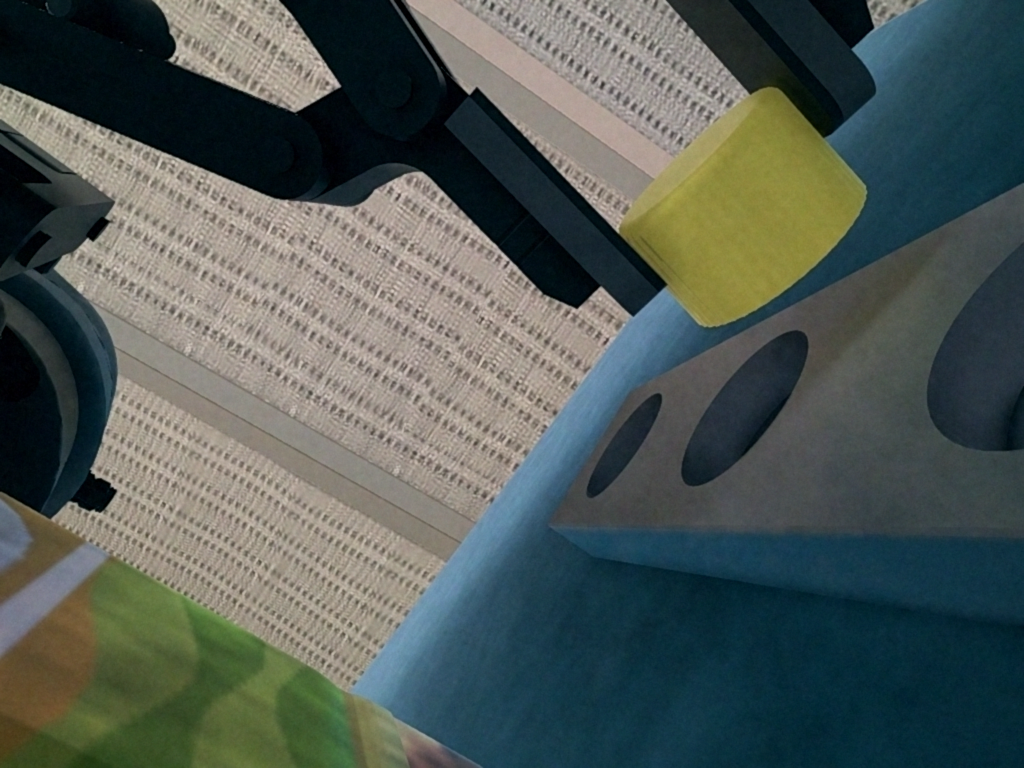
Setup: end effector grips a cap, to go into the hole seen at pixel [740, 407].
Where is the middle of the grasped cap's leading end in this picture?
(776, 256)
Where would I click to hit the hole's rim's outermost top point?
(802, 331)
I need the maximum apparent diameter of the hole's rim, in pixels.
192 px
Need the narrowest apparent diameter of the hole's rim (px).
61 px
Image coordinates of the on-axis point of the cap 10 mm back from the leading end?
(732, 208)
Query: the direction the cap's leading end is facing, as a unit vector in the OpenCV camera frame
[0.71, 0.68, 0.17]
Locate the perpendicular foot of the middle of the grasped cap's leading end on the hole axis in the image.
(681, 366)
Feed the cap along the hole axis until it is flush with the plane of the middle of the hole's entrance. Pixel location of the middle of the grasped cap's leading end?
(840, 302)
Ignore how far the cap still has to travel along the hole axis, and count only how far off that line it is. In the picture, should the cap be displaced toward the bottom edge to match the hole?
Yes
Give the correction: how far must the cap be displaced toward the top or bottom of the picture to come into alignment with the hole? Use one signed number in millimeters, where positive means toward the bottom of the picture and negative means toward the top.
+22.1 mm
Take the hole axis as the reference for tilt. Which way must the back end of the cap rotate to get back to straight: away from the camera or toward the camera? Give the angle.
Away from the camera, 5°
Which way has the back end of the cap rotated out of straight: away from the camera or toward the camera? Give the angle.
Toward the camera, 5°
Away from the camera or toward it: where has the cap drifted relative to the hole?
Toward it
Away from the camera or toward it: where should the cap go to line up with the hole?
Away from it
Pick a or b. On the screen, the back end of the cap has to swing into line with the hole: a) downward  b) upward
a
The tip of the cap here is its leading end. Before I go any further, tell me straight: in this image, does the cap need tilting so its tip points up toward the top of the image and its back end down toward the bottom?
Yes
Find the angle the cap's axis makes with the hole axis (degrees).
12°
